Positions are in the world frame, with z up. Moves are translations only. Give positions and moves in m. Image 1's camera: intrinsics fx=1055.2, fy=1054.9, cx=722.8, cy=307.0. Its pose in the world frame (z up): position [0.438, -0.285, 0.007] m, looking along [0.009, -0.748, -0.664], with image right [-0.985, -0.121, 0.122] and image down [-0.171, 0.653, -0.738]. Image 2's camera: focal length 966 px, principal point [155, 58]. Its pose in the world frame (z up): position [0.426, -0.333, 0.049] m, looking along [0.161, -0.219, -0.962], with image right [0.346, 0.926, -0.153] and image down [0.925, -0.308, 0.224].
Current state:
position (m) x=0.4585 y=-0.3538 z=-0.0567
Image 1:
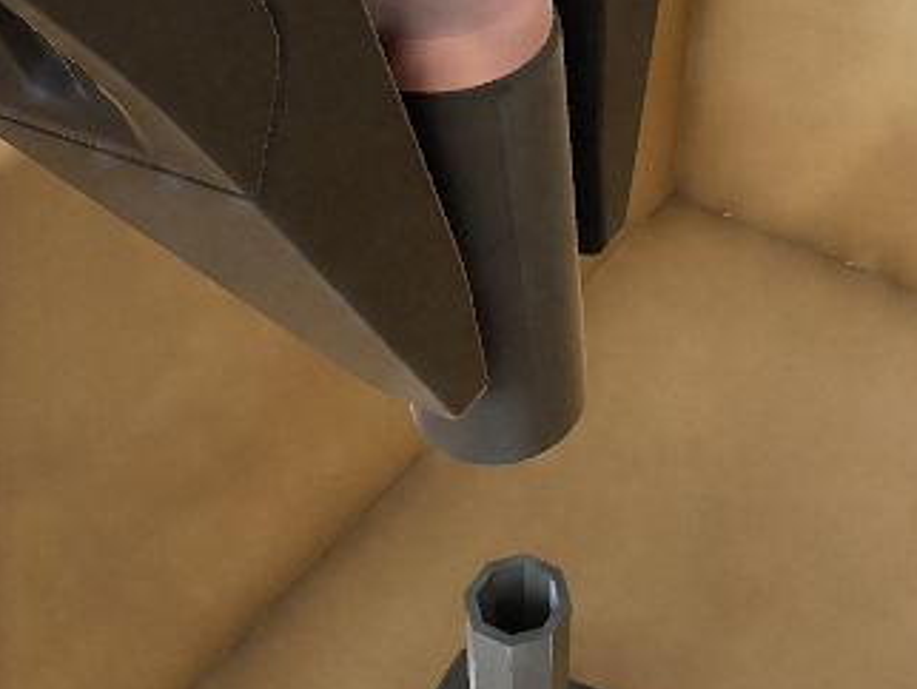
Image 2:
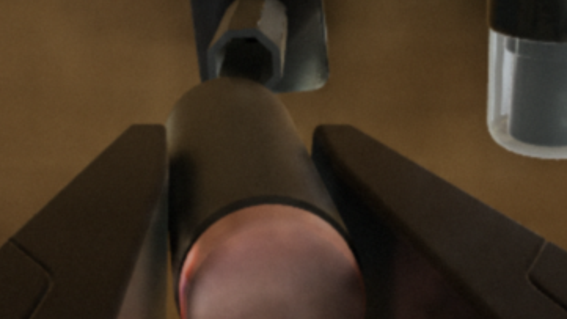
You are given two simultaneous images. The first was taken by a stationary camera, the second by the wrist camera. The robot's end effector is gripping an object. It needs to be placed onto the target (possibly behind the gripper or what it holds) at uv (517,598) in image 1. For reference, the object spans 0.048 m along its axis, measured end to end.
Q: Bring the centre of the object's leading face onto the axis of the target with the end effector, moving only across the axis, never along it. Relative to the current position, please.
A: x=-0.0015 y=0.0002 z=0.0000
